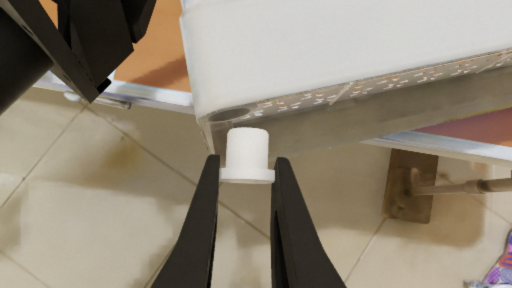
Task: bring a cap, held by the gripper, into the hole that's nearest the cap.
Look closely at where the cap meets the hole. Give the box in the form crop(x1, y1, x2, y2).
crop(190, 80, 310, 200)
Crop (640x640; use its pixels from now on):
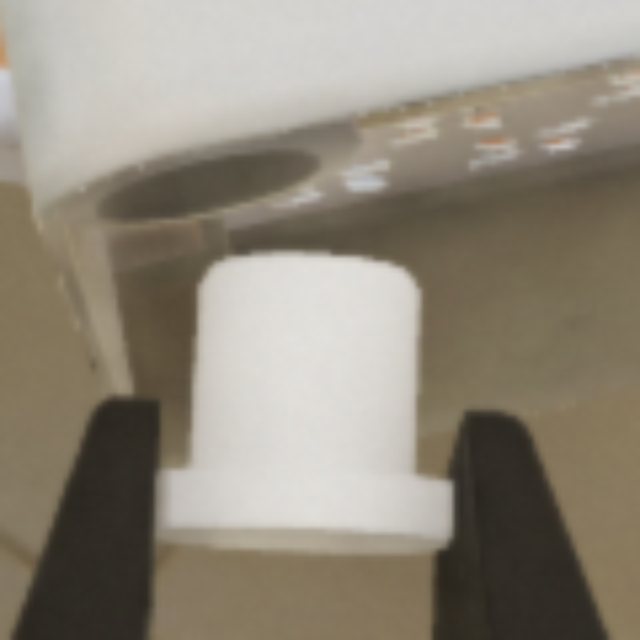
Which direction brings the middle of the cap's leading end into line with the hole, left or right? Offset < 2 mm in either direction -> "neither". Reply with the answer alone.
left
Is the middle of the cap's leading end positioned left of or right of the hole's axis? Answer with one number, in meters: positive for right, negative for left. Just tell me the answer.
0.0047
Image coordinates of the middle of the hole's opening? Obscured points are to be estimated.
(208, 185)
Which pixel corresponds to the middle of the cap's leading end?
(310, 273)
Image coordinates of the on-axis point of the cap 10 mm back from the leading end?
(303, 440)
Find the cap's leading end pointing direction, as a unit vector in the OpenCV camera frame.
[0.04, -0.99, 0.15]
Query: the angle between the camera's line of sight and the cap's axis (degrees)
79.5
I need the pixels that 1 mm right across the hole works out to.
16.8
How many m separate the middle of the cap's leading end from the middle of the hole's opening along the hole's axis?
0.0065 m
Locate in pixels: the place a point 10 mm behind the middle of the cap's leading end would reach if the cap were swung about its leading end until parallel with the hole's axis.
(347, 437)
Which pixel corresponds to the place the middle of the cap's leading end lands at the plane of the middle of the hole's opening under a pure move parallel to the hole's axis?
(286, 168)
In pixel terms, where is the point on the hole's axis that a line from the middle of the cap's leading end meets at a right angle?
(232, 290)
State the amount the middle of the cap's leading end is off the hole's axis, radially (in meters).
0.0047
